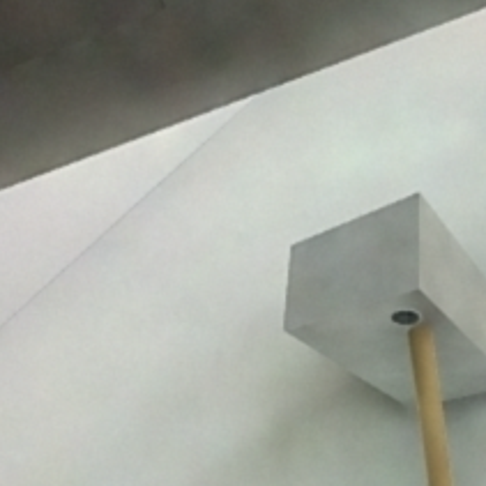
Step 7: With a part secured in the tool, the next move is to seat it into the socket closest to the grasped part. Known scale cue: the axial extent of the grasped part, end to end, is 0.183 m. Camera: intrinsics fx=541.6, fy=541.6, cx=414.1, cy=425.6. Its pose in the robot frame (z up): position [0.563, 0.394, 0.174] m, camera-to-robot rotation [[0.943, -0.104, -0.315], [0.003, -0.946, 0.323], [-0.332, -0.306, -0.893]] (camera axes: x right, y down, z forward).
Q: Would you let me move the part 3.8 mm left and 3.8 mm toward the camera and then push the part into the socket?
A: No. Tilt the part's rear end 7 degrees left, pivoting on its leading end. Then make that move, and push it straight in.
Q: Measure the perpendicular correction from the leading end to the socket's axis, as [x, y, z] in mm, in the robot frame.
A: [-2.3, 0.0, 4.9]
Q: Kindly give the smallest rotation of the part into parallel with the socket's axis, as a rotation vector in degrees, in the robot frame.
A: [-1, 0, -7]
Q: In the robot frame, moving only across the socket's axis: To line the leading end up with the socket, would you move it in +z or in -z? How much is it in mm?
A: +z, 4.9 mm
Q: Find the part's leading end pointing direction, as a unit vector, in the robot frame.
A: [-0.12, 0.99, 0.02]
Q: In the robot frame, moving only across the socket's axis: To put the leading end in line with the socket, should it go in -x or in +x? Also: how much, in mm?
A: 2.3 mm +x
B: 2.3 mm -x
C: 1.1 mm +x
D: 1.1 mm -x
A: B
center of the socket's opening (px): [405, 317]
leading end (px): [419, 331]
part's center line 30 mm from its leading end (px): [433, 434]
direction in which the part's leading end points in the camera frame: [-0.12, -0.93, 0.34]
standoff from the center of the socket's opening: 2.0 mm
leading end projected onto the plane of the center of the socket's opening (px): [419, 325]
